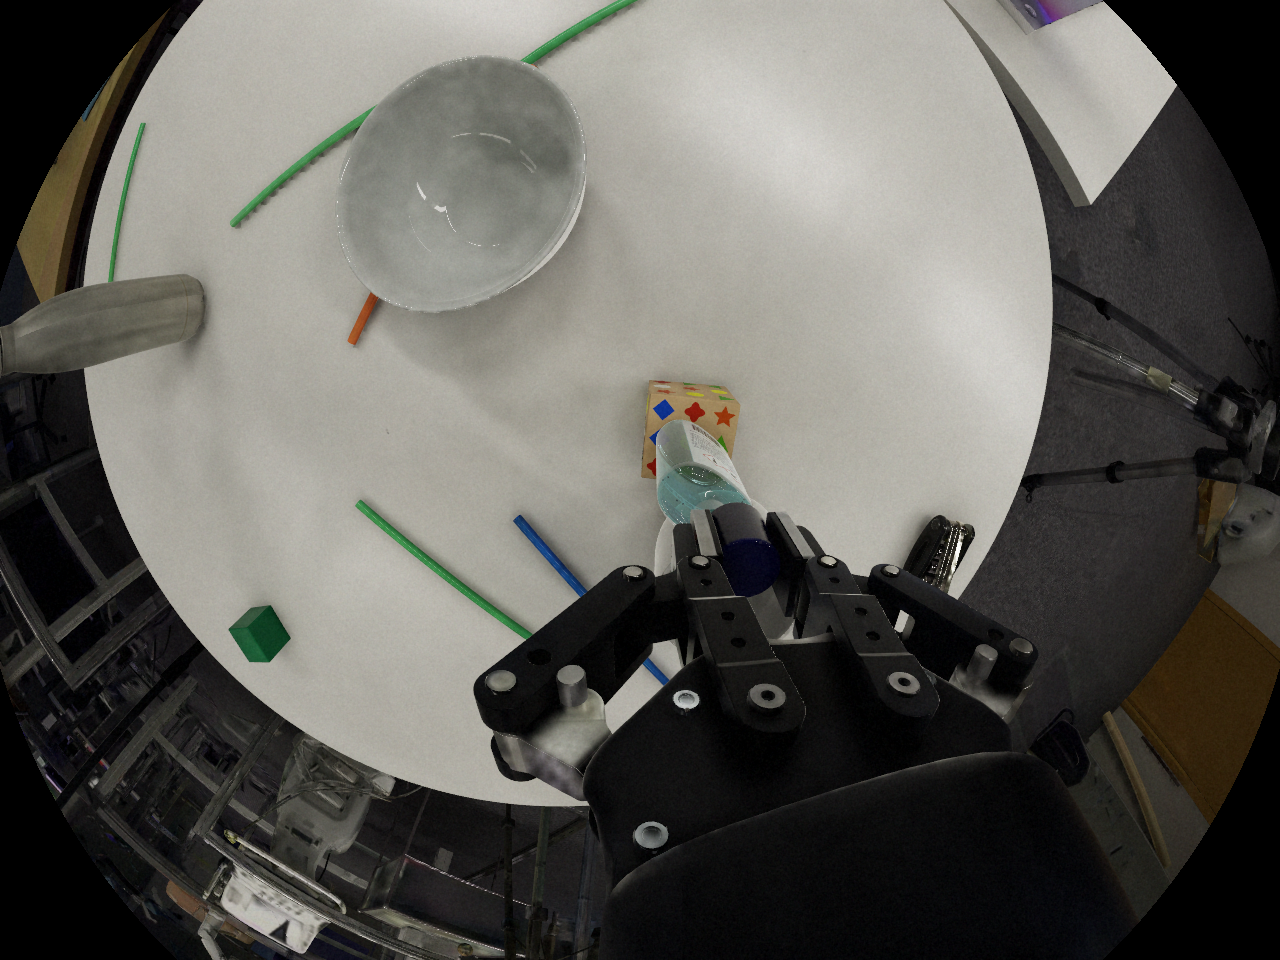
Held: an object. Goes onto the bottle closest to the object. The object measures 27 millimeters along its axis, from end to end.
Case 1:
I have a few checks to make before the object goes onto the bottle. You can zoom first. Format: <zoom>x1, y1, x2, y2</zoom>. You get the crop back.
<zoom>620, 440, 790, 610</zoom>
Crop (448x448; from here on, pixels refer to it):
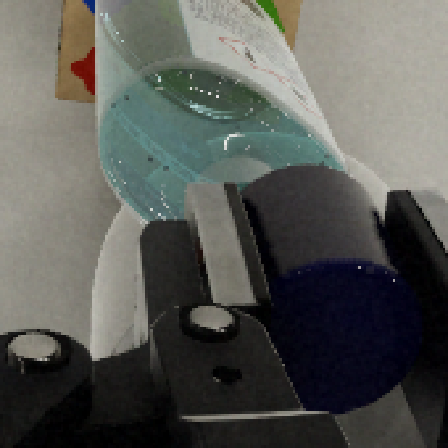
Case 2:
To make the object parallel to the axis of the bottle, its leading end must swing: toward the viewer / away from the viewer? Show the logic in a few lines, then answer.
If it were straight, the object would be seen about 29° from end-on
It's seen about 33° from end-on
Its back end leans 33 - 29 = 4° away from the viewer, so its leading end points toward the viewer
So: away
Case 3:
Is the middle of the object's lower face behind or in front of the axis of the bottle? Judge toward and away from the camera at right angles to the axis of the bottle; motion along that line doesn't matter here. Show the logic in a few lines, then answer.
Leading end at (299, 236), bottle at (238, 201)
Gap along the axis ≈ 19.1 mm
Pushed straight on, it lands at (279, 182)
Its miss has a component of 5.6 px toward the viewer
Scale that way ≈ 5.69 px/mm
Offset = 5.6 / 5.69 = 1.0 mm
So: in front
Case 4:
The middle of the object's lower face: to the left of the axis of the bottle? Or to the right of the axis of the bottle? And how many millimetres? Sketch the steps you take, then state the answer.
Leading end at (299, 236), bottle at (238, 201)
Gap along the axis ≈ 19.1 mm
Pushed straight on, it lands at (279, 182)
Its miss has a component of 45.6 px to the right
Scale that way ≈ 6.32 px/mm
Offset = 45.6 / 6.32 = 7.2 mm
So: 7.2 mm right
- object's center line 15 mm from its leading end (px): (317, 294)
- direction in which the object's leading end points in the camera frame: [0.02, -0.42, 0.91]
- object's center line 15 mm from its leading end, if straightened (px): (316, 287)
